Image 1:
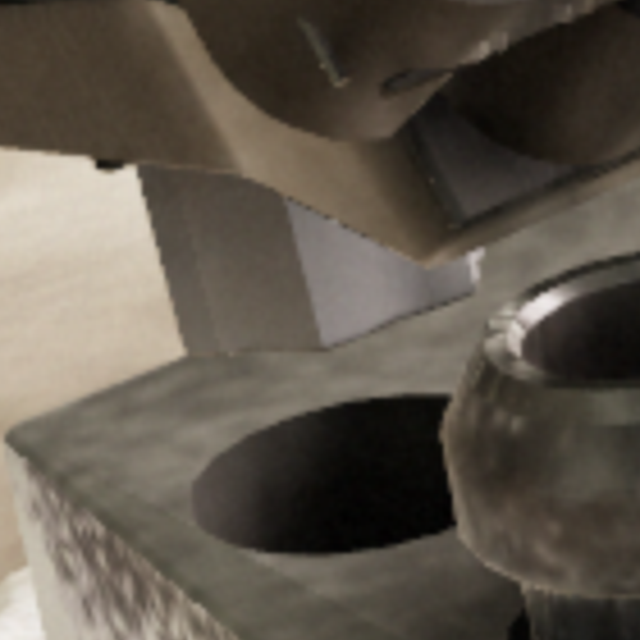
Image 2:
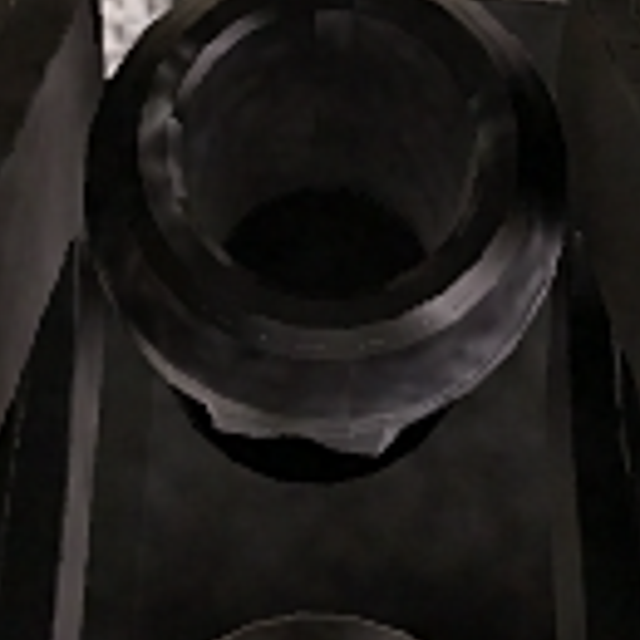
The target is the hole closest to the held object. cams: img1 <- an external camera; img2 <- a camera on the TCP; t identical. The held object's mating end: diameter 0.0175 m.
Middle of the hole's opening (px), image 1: (365, 475)
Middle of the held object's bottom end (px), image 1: (337, 302)
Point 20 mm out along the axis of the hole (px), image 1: (300, 116)
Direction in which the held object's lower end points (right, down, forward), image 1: [0.23, 0.91, 0.35]
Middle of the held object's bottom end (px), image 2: (320, 309)
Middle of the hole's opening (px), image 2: (316, 326)
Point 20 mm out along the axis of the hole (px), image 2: (317, 287)
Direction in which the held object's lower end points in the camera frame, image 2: [-0.05, 0.32, 0.95]
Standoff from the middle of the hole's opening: 10 mm
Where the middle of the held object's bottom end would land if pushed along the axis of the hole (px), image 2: (319, 326)
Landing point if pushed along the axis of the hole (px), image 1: (368, 473)
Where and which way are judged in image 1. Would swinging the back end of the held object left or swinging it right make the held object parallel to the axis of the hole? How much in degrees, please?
Right, 4°
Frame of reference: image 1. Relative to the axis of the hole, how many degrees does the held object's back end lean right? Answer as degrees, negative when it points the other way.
-4
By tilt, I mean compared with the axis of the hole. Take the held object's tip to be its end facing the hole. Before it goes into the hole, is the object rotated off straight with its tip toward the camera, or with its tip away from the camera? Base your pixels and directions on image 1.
It's rotated with its tip toward the camera.
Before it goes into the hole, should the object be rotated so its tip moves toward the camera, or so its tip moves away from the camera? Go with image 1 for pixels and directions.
It should be rotated so its tip moves away from the camera.
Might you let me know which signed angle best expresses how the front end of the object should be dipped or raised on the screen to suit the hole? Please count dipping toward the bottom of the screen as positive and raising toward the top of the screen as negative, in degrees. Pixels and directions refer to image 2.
-8°
